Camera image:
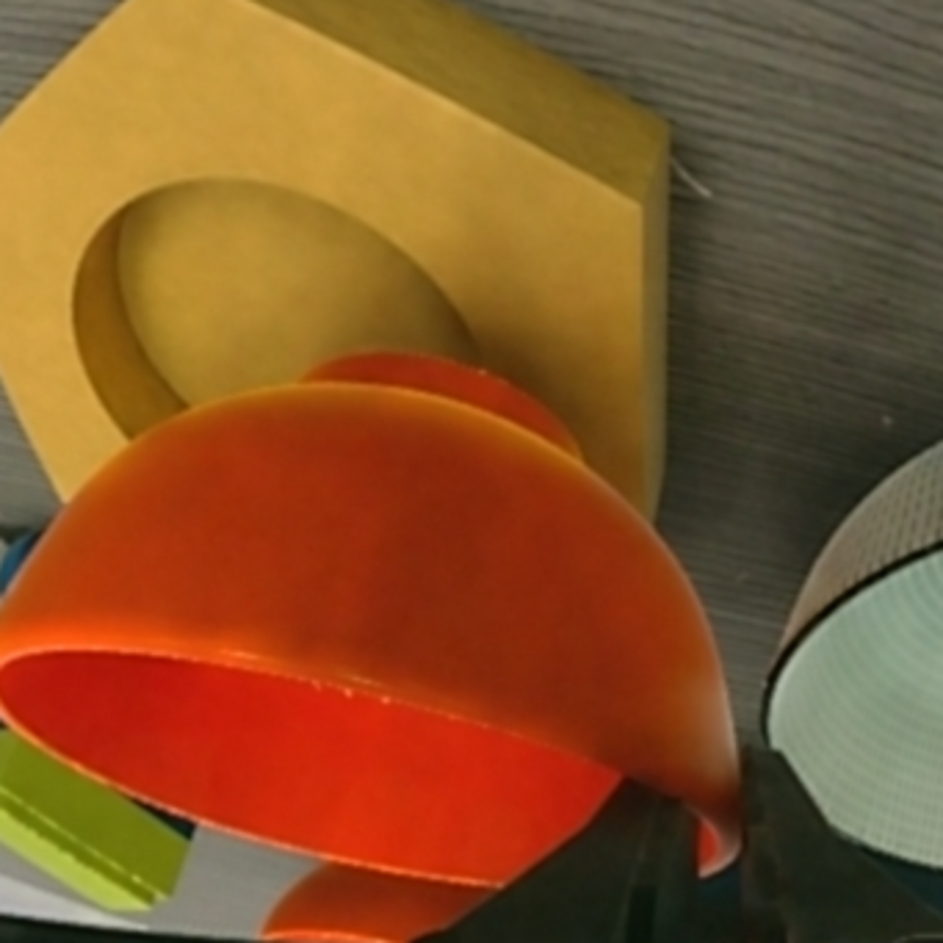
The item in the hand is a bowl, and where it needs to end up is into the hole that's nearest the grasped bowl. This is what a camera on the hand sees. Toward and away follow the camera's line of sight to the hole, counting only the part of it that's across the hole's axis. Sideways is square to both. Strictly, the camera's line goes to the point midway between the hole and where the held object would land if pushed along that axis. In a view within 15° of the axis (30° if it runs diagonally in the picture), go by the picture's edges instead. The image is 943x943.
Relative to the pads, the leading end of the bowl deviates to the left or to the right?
right
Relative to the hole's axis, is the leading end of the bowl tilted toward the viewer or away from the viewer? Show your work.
If it were straight, the bowl would be seen about 48° from end-on
It's seen about 59° from end-on
Its tail end leans 59 - 48 = 11° away from the viewer, so its leading end points toward the viewer
=> toward
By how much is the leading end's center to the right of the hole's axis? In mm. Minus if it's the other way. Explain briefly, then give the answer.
Leading end at [430, 447], hole at [271, 384]
Gap along the axis ≈ 5.4 mm
Pushed straight in, it lands at [440, 425]
Its miss has a component of 169.4 px to the right
Scale that way ≈ 5.83 px/mm
Offset = 169.4 / 5.83 = 29.1 mm
=> 29.1
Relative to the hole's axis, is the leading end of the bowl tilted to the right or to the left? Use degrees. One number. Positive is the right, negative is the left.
-7
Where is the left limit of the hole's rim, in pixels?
[73, 282]
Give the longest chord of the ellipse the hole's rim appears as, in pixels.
459 px
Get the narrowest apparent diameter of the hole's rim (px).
321 px
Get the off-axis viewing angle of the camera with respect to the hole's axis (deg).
48°
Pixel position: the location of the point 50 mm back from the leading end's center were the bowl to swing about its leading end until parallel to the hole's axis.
[332, 704]
